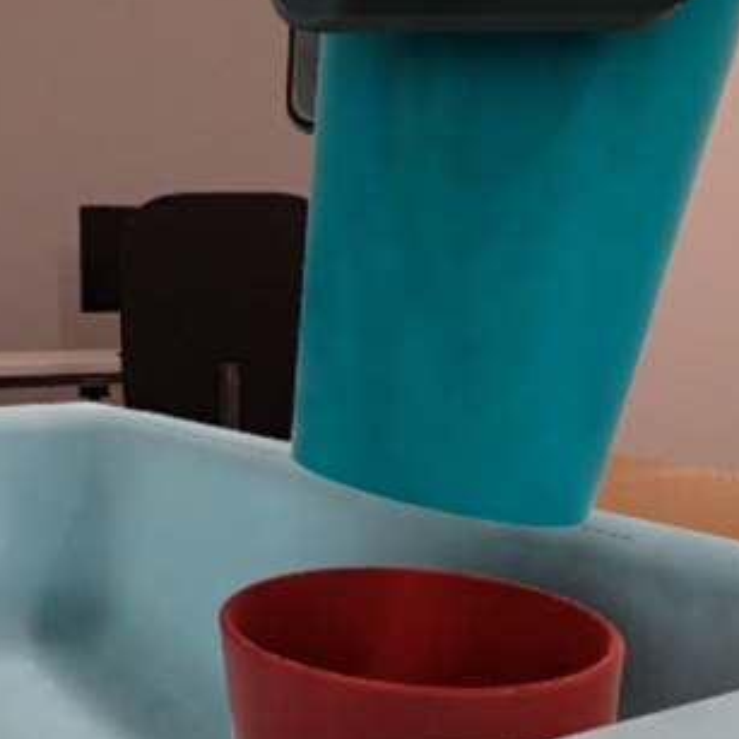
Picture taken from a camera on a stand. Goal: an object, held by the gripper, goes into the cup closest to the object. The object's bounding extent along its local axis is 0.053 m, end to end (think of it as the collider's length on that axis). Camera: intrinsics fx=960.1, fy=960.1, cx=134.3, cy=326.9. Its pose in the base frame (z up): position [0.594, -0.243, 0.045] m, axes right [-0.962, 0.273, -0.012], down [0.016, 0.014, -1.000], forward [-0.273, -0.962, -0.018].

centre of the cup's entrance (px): (409, 616)
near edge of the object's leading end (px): (435, 511)
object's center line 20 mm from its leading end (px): (466, 302)
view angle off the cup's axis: 73°
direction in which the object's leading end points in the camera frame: [-0.16, 0.98, 0.05]
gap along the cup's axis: 0.0146 m
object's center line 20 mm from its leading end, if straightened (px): (431, 299)
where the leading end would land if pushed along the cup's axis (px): (433, 617)

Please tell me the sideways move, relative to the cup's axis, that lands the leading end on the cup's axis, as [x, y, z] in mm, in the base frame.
[2.2, -1.2, 0.0]

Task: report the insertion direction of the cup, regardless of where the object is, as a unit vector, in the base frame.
[0.00, 0.00, -1.00]

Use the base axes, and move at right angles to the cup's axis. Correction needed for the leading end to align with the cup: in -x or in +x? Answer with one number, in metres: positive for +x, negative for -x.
0.0022

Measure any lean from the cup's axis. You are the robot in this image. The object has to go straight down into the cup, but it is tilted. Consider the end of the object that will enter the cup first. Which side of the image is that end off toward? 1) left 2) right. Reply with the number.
1

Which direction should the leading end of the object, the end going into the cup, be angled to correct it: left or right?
right
